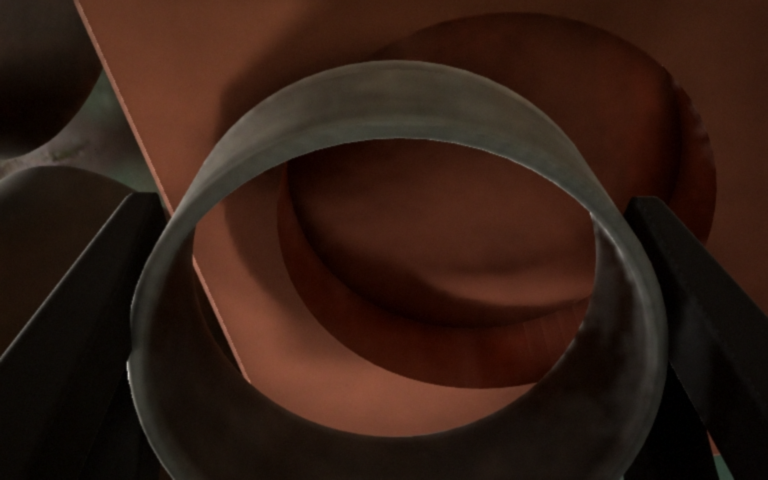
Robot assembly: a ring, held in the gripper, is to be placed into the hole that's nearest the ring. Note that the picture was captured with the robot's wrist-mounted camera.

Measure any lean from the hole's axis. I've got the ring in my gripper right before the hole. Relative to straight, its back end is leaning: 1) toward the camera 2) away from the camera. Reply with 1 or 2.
1
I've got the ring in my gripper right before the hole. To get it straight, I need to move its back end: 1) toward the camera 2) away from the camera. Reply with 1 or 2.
2
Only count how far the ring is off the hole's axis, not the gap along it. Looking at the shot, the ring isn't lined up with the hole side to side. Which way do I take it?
Right
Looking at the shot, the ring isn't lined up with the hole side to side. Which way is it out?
Left
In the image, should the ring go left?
No
